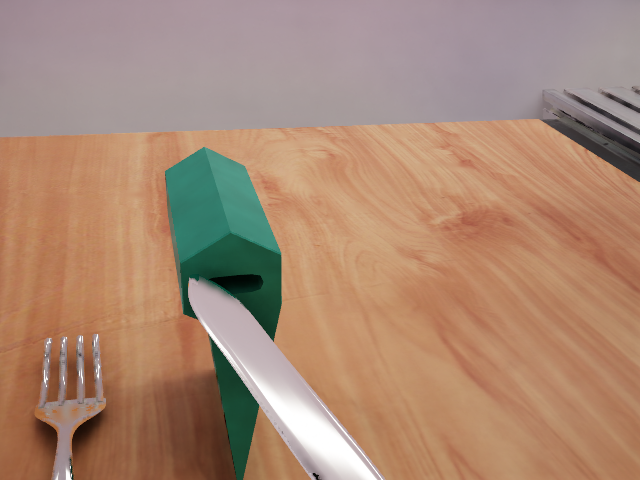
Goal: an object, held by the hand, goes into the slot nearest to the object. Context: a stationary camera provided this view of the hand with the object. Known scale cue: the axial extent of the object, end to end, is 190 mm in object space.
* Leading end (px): (193,275)
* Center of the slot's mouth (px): (232,284)
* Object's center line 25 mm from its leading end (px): (240,337)
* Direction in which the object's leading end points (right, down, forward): [-0.50, -0.48, 0.72]
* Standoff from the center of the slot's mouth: 0.0018 m
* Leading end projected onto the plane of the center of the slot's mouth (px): (192,272)
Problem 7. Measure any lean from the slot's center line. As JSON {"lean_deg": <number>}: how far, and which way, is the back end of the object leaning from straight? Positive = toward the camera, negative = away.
{"lean_deg": -11}
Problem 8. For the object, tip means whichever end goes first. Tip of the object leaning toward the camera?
Yes
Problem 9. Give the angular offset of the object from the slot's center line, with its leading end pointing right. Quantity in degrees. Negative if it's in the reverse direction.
-16
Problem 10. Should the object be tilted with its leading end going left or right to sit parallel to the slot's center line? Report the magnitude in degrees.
16° right
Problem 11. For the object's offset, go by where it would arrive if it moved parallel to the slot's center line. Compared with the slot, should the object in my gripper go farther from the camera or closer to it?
It should go farther from the camera.
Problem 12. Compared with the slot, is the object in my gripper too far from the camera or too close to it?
It's too close to the camera.
